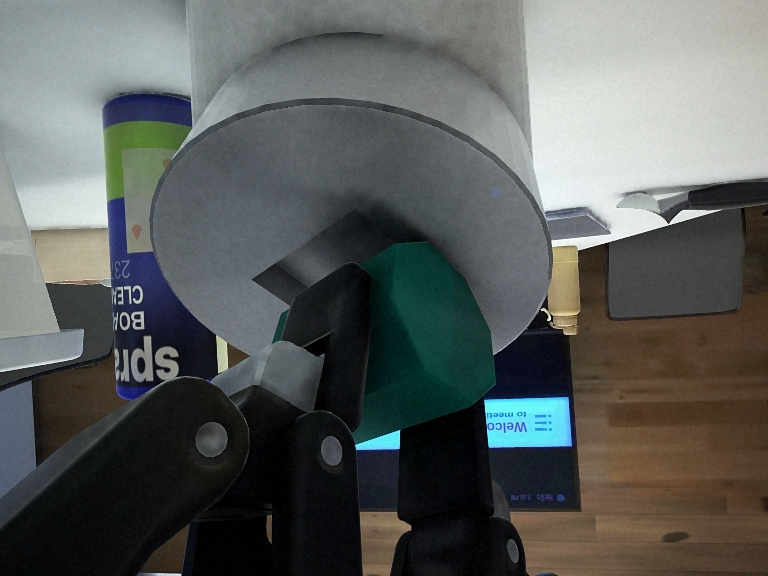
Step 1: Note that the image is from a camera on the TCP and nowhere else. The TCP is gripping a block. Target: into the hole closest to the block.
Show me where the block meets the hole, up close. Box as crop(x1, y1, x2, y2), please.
crop(100, 60, 530, 490)
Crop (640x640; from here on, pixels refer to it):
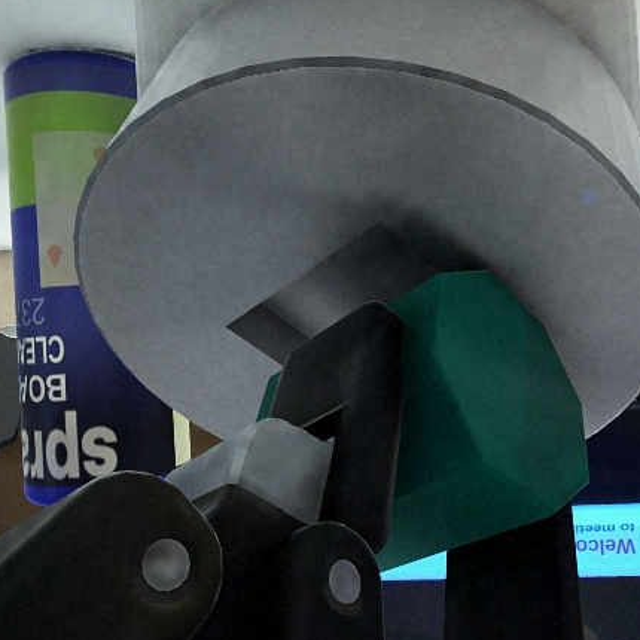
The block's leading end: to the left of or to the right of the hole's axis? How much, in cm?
Right, 1.08 cm
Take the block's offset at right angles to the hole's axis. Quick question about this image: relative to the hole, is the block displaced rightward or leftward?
It's displaced rightward.
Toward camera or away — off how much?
2.7 mm toward the camera.
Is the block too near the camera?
Yes
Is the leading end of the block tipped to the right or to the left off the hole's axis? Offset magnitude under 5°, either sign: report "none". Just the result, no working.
none
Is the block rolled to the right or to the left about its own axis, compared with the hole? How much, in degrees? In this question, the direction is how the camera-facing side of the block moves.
Left, 1°
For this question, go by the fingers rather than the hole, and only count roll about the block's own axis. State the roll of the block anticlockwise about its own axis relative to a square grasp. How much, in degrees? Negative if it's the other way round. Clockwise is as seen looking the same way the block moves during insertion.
1
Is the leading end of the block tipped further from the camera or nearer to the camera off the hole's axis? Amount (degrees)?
Further, 2°
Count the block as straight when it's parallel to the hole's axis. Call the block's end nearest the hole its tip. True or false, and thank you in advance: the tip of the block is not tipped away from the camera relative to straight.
False
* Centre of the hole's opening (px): (372, 337)
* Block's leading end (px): (429, 345)
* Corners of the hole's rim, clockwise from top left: (225, 326), (380, 220), (521, 348), (366, 422)
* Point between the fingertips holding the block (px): (436, 401)
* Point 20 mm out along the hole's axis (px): (358, 423)
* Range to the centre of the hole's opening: 13.3 cm
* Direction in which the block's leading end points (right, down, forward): [0.09, -0.72, 0.69]
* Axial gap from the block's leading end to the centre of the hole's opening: 0.25 cm
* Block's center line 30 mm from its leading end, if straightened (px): (416, 487)
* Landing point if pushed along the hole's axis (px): (429, 335)
